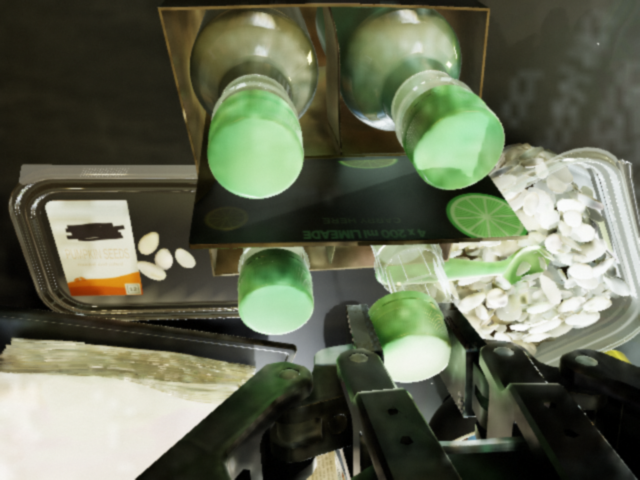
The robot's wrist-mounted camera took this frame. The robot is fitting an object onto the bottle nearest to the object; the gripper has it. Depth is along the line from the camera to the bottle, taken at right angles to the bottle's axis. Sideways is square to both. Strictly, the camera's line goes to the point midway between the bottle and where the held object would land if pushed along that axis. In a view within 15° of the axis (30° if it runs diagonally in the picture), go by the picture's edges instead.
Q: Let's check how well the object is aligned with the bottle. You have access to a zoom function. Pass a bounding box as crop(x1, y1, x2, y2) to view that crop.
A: crop(310, 220, 500, 410)
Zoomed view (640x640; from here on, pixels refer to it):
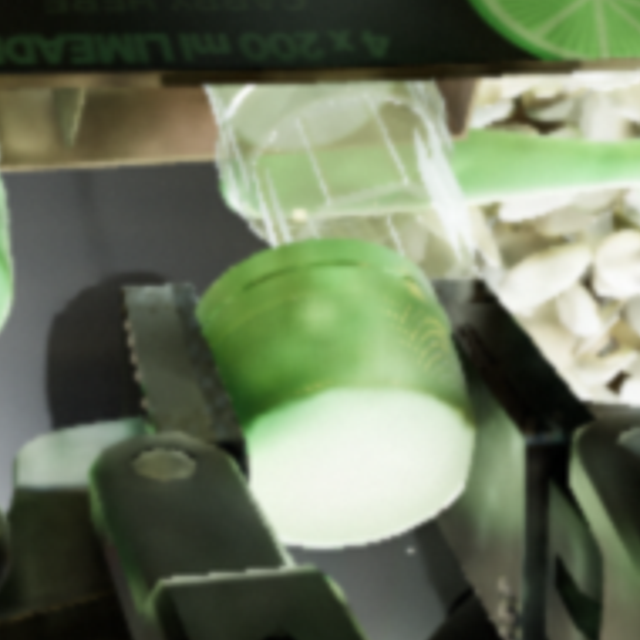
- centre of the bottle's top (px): (378, 255)
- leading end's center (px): (312, 326)
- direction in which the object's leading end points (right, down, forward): [-0.05, -0.62, 0.79]
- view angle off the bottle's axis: 47°
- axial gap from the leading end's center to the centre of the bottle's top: 6.6 mm
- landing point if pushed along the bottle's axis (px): (296, 280)
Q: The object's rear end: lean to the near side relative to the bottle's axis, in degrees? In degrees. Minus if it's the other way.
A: 0
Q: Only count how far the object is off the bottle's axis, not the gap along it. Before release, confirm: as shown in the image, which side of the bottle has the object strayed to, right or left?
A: Left
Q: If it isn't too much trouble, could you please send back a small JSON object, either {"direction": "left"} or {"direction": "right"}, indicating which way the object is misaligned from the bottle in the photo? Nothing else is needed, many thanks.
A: {"direction": "left"}
